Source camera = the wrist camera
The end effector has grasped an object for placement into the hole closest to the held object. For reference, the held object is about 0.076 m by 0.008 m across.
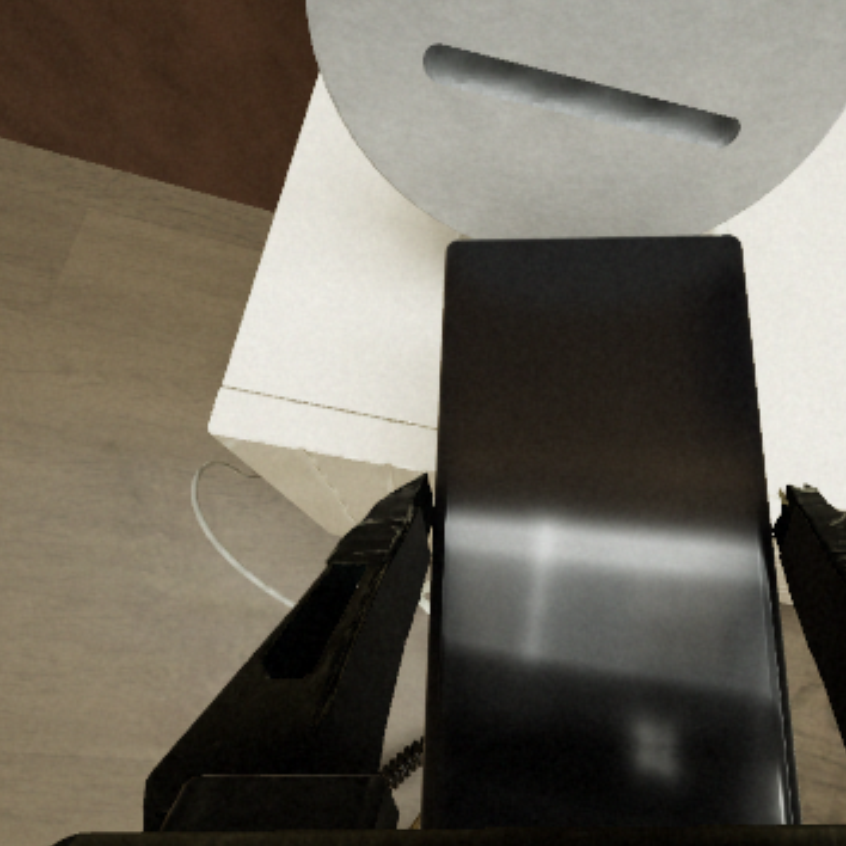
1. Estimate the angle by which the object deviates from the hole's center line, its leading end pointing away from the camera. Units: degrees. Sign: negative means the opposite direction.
0.5
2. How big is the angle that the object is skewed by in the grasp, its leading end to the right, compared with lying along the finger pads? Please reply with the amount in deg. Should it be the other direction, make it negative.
-0.2
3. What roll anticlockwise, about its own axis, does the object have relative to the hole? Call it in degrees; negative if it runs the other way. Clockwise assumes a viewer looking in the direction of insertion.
16.0
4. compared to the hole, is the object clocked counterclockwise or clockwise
counterclockwise
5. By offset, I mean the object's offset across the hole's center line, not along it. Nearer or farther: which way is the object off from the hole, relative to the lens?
Farther
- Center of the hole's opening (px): (592, 101)
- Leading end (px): (592, 240)
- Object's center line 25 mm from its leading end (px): (595, 328)
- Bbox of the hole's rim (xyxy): [422, 39, 747, 151]
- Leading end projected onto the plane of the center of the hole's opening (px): (590, 162)
